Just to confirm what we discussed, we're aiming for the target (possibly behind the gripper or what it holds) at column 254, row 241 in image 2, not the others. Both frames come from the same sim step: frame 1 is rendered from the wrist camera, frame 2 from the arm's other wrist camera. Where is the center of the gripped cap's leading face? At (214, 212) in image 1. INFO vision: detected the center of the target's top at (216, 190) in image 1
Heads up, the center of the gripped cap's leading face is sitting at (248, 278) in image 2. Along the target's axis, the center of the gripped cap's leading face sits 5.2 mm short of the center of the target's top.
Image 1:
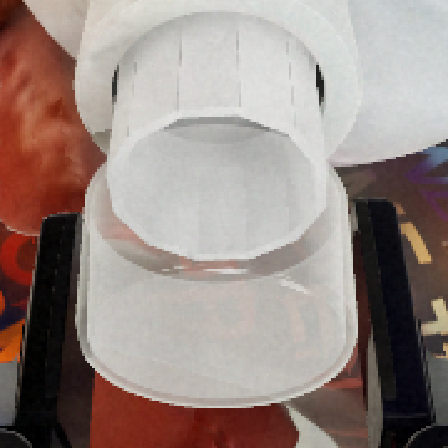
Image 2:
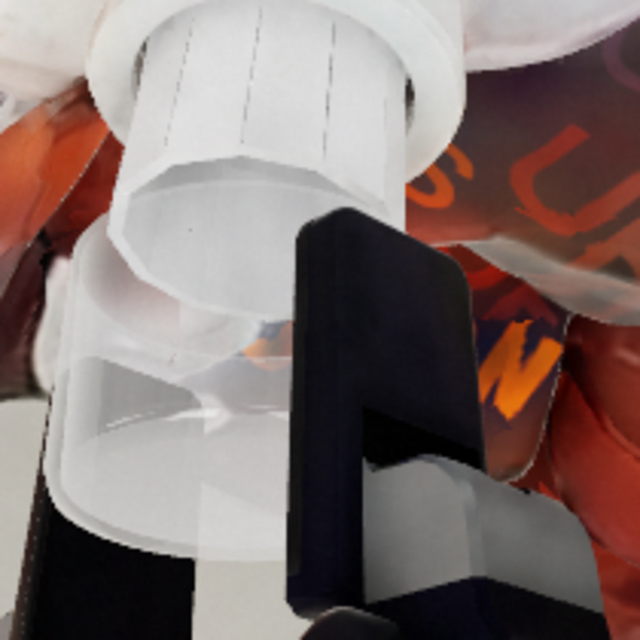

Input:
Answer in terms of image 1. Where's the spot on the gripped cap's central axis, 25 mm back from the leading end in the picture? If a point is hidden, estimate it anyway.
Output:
(216, 342)

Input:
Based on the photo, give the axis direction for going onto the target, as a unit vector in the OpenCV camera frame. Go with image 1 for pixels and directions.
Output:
[0.08, -0.64, 0.76]

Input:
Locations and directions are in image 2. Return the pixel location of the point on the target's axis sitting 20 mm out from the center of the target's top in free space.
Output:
(234, 389)

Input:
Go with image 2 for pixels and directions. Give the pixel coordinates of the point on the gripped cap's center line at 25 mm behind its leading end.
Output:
(240, 488)

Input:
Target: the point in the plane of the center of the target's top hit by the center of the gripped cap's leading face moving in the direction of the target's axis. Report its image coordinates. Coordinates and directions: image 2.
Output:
(253, 244)

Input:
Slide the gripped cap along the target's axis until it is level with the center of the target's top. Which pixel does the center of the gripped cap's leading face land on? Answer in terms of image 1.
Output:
(214, 191)

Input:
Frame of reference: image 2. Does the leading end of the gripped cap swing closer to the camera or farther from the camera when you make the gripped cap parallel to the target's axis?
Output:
Farther

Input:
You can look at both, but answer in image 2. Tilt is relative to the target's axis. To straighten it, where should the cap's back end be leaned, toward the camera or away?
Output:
It should be leaned toward the camera.

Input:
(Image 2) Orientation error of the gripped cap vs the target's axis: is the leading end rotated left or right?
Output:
Left

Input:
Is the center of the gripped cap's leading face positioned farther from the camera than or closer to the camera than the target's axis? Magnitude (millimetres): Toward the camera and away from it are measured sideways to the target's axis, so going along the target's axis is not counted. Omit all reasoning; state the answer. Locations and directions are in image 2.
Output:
Farther, 1 mm

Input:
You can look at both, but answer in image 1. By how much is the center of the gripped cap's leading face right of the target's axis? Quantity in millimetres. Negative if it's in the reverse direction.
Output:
0

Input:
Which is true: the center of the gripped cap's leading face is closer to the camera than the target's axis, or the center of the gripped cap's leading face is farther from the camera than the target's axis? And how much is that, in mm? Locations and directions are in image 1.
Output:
0 mm
